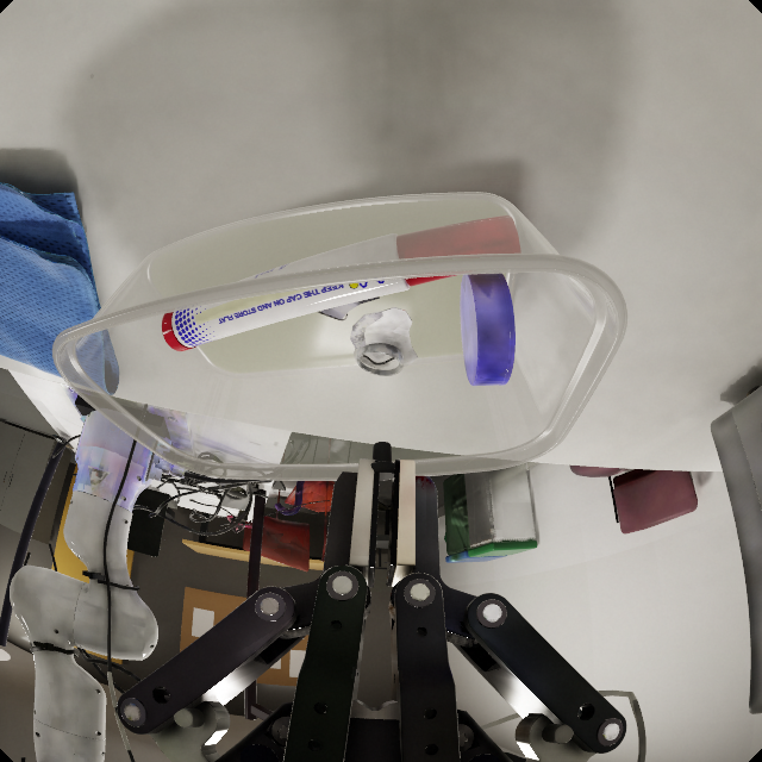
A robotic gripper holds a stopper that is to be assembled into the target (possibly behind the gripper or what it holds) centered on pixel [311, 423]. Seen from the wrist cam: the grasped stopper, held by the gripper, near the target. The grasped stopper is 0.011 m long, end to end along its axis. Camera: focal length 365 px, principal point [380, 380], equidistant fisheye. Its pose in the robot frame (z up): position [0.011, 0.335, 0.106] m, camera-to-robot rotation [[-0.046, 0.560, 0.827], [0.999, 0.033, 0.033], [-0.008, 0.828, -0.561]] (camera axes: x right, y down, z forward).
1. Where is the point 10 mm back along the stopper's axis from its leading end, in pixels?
[382, 473]

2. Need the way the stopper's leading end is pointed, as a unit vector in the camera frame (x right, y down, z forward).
[0.00, -0.83, 0.56]

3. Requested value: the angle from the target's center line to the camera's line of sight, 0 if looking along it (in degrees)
63°

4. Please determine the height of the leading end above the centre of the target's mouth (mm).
3 mm

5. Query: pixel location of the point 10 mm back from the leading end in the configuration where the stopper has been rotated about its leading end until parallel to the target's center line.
[381, 473]

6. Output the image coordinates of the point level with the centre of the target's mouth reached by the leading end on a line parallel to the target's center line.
[382, 437]

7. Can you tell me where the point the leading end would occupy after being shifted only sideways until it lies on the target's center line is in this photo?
[310, 431]

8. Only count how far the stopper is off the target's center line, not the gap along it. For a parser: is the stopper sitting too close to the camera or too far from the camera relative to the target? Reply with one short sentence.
It is too far from the camera.

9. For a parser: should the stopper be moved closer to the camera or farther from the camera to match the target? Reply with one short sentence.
It should be moved closer to the camera.

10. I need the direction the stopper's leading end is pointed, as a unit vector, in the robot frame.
[0.00, -0.01, -1.00]

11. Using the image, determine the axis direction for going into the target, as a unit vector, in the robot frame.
[0.00, 0.00, -1.00]

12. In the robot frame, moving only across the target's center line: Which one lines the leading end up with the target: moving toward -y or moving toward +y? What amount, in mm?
-y, 23 mm

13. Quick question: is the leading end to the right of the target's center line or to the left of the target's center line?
Right

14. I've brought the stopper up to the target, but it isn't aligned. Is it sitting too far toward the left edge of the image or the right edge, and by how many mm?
The right edge, 23 mm

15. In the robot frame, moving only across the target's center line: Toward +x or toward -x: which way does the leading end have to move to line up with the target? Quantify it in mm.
-x, 8 mm

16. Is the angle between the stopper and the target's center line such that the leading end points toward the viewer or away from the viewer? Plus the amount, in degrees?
0°
